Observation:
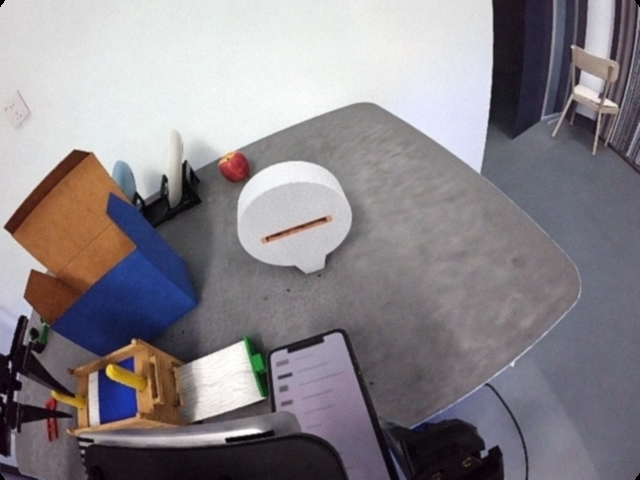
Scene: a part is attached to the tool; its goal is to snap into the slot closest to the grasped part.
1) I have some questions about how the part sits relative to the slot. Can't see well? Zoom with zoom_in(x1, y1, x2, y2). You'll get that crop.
zoom_in(50, 100, 430, 480)
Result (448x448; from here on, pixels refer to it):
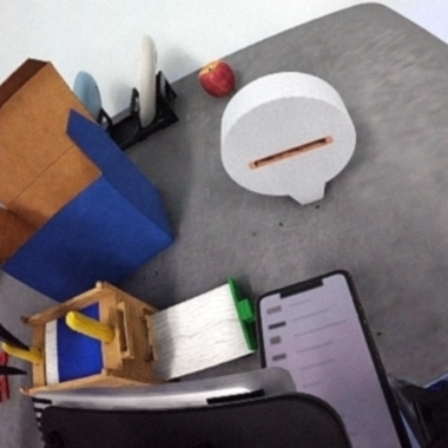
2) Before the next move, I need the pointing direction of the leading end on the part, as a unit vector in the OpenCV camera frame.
[-0.19, -0.53, 0.82]
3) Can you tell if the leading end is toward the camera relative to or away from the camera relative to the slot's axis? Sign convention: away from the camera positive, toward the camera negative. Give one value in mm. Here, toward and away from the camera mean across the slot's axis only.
-1.3
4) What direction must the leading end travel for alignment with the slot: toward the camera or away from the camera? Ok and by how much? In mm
1.3 mm away
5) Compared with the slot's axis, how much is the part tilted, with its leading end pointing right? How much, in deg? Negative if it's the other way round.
0.0
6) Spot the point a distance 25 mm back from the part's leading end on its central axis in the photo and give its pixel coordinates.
(306, 309)
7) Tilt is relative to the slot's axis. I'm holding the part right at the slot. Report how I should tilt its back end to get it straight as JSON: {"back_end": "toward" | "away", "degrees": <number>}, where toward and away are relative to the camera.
{"back_end": "away", "degrees": 14.2}
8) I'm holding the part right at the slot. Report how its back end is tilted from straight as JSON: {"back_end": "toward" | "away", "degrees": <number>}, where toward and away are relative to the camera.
{"back_end": "toward", "degrees": 14.2}
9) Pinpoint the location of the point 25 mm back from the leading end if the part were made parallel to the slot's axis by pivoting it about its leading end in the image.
(307, 312)
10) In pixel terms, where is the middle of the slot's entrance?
(290, 152)
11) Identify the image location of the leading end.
(301, 283)
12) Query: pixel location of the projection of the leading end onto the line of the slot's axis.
(320, 280)
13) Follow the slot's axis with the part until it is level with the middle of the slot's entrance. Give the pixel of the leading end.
(276, 154)
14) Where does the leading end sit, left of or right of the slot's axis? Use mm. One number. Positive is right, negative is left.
-15.2
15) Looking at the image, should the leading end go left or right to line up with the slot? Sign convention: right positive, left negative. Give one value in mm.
+15.2
